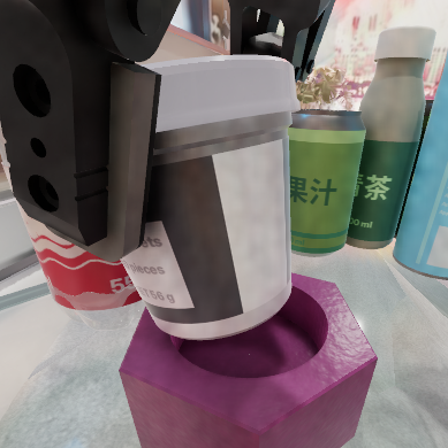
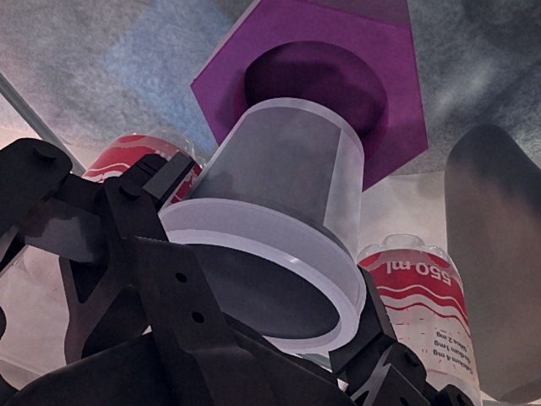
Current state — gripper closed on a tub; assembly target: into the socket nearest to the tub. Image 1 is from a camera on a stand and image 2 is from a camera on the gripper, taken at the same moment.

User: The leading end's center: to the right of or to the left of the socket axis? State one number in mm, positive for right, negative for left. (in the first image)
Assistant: -10

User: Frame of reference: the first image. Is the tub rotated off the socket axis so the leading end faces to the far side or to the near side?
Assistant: Near side

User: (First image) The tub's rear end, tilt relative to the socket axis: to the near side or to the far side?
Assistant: Far side

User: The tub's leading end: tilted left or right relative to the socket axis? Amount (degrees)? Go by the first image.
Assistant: Right, 11°

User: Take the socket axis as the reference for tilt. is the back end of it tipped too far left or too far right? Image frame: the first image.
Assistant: left
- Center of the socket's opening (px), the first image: [249, 316]
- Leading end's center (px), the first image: [224, 298]
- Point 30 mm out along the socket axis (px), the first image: [250, 247]
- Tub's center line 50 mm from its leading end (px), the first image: [188, 160]
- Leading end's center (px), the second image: [298, 149]
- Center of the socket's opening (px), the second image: [308, 117]
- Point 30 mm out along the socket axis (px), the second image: [299, 161]
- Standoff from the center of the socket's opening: 9 mm
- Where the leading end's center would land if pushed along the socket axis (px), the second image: [301, 137]
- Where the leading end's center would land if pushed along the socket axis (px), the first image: [224, 316]

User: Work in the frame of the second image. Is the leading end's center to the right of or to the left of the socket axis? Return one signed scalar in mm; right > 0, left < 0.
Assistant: -1

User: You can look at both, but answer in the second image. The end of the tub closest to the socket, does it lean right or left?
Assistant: It leans right.

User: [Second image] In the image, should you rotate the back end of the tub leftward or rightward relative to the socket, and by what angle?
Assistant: Rightward, 5°
